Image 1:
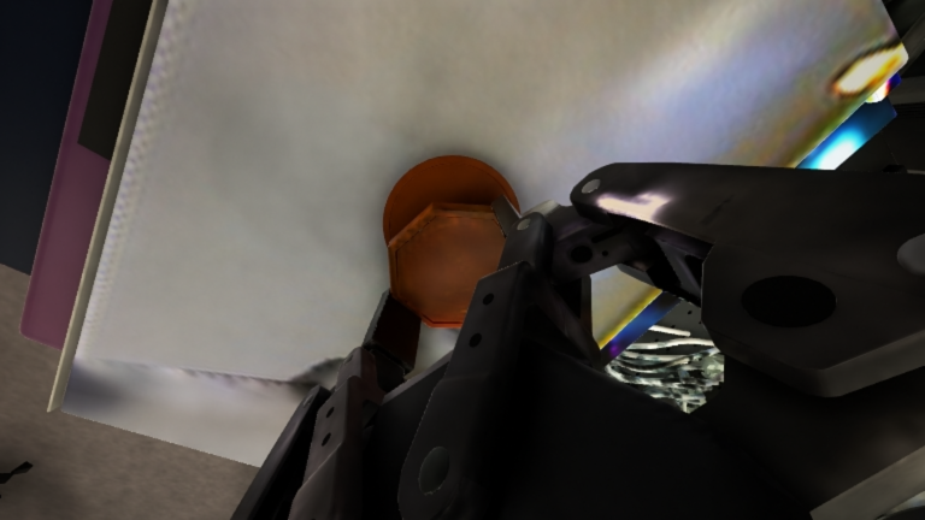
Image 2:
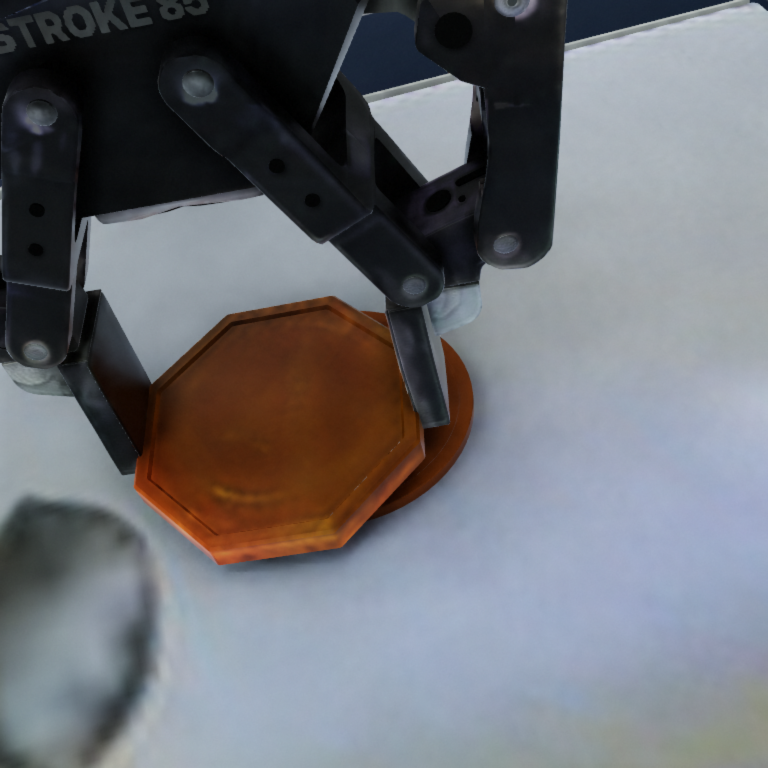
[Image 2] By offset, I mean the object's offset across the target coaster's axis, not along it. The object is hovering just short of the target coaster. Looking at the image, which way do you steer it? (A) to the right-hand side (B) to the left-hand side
A

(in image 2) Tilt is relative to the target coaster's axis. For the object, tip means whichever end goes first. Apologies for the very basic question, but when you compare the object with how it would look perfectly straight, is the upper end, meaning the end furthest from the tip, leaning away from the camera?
No

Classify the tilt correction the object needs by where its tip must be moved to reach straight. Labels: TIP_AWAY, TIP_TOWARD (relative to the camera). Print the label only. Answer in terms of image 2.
TIP_TOWARD

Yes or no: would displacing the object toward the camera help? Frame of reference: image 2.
No

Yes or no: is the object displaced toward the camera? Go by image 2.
Yes

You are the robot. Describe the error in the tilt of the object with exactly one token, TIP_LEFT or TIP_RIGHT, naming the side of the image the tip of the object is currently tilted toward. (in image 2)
TIP_RIGHT

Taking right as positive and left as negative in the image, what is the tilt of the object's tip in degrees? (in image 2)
5°

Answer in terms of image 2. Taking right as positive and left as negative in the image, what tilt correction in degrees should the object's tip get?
-5°
